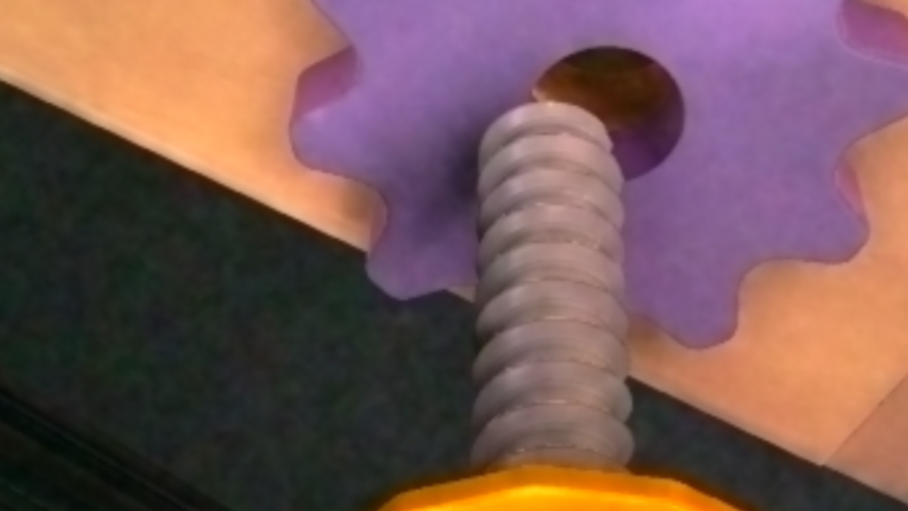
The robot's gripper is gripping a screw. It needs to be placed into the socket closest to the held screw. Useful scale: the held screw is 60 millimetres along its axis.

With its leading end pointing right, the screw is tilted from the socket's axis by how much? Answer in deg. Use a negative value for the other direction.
1

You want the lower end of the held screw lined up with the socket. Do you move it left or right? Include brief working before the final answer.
Leading end at (545, 146), socket at (605, 118)
Gap along the axis ≈ 4.3 mm
Pushed straight in, it lands at (544, 118)
Its miss has a component of 60.5 px left
Scale that way ≈ 11.81 px/mm
Offset = 60.5 / 11.81 = 5.1 mm
=> right

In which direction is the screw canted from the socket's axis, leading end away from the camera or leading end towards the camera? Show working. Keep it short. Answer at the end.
Leading end at (545, 146)
30 mm back along its center line: (546, 423)
If it were straight, that would be at (548, 373)
The difference has a component of 54.1 px away from the camera
At about 10.68 px/mm, that's 54.1 / 10.68 = 5.1 mm
Its rear end leans asin(5.1 / 30) = 10° that way, so its leading end points towards the camera
=> towards
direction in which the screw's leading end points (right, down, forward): [0.00, -0.78, 0.62]
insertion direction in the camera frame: [0.00, -0.67, 0.75]
